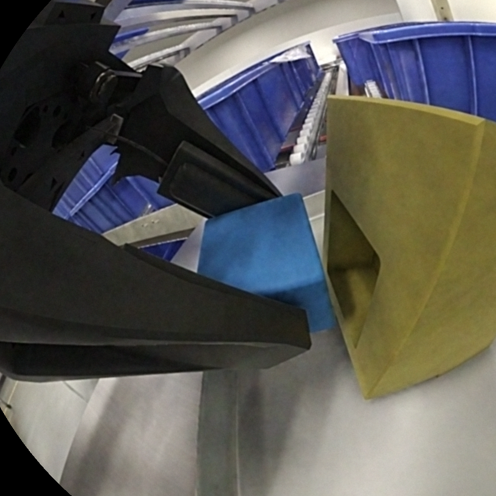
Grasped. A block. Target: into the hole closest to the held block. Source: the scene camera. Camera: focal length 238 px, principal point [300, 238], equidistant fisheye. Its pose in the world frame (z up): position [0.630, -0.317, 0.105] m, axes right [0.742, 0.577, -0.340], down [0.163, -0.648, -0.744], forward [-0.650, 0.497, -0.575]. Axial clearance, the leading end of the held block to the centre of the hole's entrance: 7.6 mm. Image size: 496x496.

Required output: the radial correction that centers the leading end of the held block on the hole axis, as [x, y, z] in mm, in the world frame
[3.3, -3.2, -0.5]
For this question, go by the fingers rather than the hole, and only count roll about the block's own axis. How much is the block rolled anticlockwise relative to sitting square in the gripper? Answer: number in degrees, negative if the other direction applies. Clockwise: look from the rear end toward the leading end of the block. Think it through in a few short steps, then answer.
Across its leading end, its midline runs from [309, 224] to [333, 307]
Square in the fingers, that would run from [309, 225] to [333, 307]
So it's rolled about 1° clockwise
So: -1
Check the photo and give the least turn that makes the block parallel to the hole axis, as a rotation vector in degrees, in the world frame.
[-9, 9, 2]
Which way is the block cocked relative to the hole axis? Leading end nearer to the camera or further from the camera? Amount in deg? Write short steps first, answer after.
If it were straight, the block would be seen about 79° from end-on
It's seen about 89° from end-on
Its rear end leans 89 - 79 = 10° further from the camera, so its leading end points nearer to the camera
So: nearer, 10 degrees
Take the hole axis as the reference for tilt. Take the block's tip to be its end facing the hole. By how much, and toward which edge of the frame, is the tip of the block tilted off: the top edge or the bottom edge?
8° toward the top edge
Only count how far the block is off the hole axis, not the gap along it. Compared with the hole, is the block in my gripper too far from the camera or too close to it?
It's too far from the camera.
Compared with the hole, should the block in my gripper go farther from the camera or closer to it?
It should go closer to the camera.
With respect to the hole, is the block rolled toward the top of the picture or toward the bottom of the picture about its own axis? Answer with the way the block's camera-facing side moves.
down
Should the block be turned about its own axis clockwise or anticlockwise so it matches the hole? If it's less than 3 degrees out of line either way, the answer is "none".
anticlockwise
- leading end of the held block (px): [320, 260]
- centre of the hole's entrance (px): [344, 267]
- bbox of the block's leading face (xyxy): [300, 189, 337, 327]
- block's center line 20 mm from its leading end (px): [265, 275]
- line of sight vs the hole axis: 73 degrees
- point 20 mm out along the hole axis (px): [286, 275]
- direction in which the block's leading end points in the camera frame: [0.96, -0.26, -0.04]
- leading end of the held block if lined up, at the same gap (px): [323, 270]
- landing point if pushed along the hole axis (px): [341, 258]
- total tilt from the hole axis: 13 degrees
